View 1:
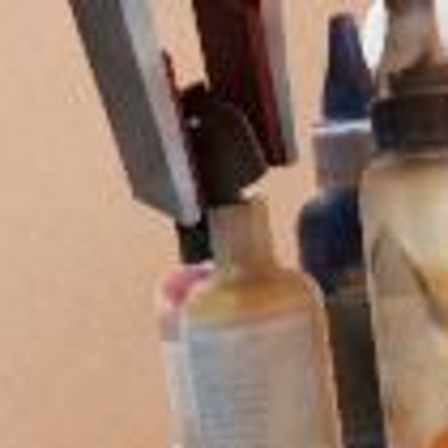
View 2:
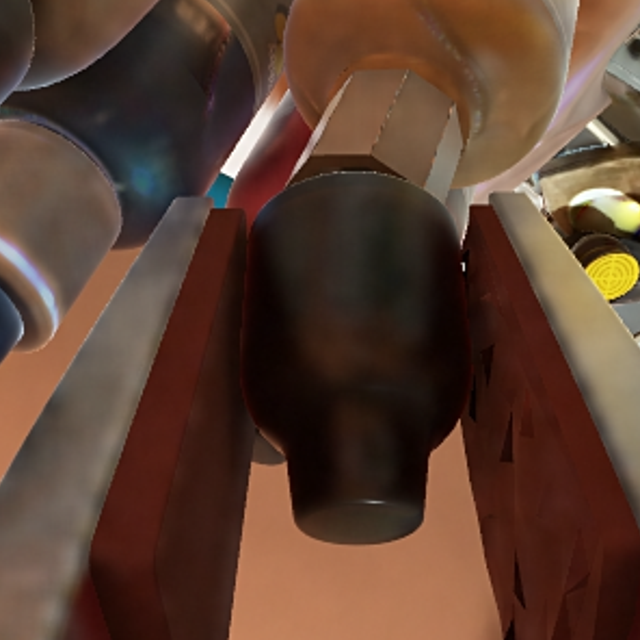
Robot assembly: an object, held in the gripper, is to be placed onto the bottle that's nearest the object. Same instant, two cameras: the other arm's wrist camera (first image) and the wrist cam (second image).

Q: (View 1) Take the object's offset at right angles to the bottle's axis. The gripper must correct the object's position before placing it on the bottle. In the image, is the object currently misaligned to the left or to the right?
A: To the left
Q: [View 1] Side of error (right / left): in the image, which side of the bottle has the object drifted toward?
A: Left
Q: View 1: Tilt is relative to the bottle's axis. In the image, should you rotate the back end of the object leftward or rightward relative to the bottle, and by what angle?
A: Rightward, 16.6°
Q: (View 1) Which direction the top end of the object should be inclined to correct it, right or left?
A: It should be inclined to the right.
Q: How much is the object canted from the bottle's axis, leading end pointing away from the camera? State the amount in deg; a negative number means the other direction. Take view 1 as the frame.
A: 6.4
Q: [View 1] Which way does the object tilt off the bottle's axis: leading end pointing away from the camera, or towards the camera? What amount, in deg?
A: Away, 6.4°
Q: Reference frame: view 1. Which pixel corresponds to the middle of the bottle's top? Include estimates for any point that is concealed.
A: (236, 202)
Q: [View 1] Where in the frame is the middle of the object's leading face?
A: (230, 188)
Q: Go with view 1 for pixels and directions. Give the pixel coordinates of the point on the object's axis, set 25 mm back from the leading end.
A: (186, 95)
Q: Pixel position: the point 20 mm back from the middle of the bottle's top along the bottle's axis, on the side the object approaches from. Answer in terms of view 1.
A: (226, 120)
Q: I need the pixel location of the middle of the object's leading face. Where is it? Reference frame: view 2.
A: (353, 244)
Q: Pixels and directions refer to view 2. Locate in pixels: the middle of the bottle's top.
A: (357, 212)
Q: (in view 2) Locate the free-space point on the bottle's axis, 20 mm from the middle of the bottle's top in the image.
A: (285, 382)
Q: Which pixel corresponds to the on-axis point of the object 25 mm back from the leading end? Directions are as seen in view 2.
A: (357, 500)
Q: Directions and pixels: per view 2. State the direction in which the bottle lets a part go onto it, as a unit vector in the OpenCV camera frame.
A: [0.31, -0.73, 0.61]
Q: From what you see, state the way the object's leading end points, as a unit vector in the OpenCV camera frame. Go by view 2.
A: [0.01, -0.79, 0.61]
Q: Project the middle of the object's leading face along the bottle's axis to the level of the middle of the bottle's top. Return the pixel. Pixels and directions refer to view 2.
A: (364, 218)
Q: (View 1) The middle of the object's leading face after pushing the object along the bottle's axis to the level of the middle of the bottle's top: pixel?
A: (232, 202)
